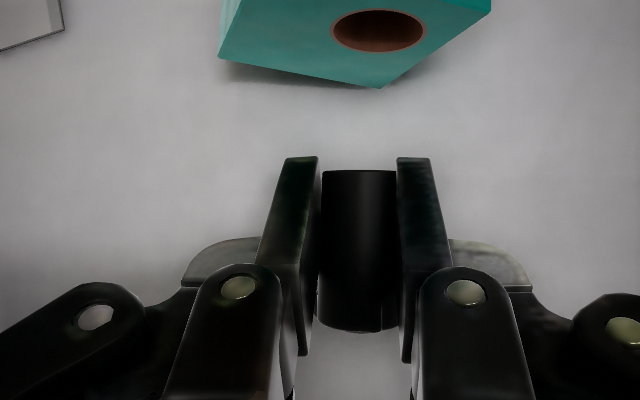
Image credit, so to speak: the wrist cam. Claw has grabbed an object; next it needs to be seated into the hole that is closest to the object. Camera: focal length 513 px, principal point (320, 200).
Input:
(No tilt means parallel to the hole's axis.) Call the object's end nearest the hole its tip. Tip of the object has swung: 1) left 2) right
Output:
1

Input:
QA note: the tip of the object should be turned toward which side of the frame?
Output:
Right

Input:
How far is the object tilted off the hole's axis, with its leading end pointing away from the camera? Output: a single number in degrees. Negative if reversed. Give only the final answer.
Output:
-10

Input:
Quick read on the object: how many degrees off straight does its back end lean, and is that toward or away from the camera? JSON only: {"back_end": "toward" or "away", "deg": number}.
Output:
{"back_end": "away", "deg": 10}

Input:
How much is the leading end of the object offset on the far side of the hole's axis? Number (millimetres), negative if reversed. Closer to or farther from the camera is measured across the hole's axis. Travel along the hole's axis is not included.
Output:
5

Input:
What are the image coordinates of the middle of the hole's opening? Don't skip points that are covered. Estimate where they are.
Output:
(377, 32)

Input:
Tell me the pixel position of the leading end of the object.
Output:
(361, 170)

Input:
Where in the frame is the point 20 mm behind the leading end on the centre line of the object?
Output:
(361, 264)

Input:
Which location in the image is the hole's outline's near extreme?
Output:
(379, 9)

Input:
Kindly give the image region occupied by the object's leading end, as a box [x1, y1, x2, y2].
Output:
[322, 169, 400, 171]

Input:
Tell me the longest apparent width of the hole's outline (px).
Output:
89

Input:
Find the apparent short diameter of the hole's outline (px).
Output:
41

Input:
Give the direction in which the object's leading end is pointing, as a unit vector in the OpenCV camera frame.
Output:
[0.00, -1.00, -0.03]

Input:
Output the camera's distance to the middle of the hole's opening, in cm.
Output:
11.5 cm

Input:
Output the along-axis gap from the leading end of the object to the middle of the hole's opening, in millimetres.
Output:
29

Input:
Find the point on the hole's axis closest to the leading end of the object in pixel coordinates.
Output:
(373, 165)

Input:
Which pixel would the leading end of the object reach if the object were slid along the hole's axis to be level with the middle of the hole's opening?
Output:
(366, 43)

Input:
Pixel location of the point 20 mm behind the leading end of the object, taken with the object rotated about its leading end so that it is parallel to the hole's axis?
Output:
(357, 265)

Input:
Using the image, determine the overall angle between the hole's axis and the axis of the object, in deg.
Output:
11
